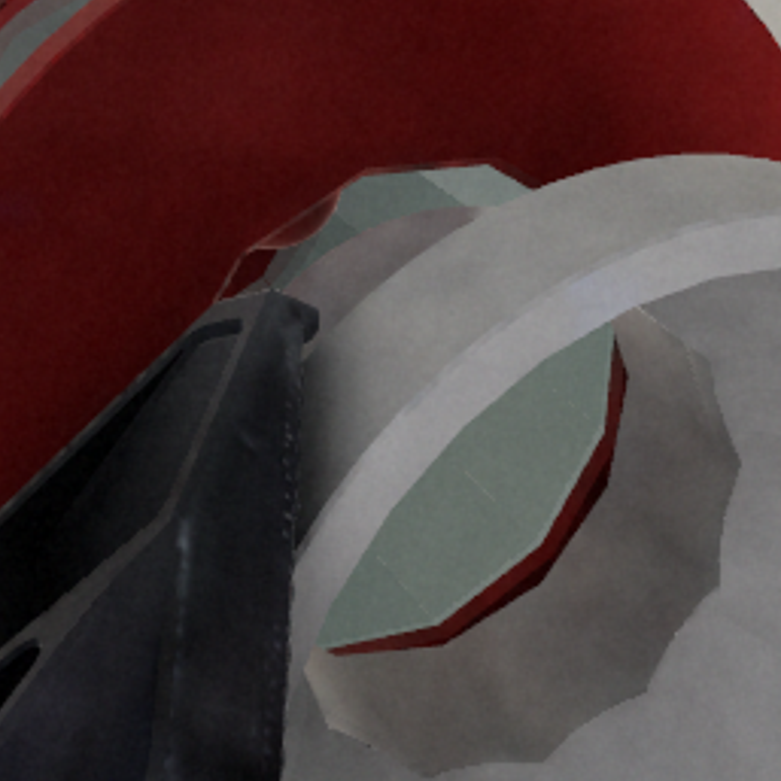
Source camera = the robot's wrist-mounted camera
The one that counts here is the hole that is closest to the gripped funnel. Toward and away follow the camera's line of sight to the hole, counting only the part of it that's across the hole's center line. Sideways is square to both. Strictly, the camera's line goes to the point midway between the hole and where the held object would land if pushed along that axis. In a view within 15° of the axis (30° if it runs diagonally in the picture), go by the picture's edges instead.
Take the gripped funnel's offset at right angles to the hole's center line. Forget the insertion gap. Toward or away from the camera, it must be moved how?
Away from the camera
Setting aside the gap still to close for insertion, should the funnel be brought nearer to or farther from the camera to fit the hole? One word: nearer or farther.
farther
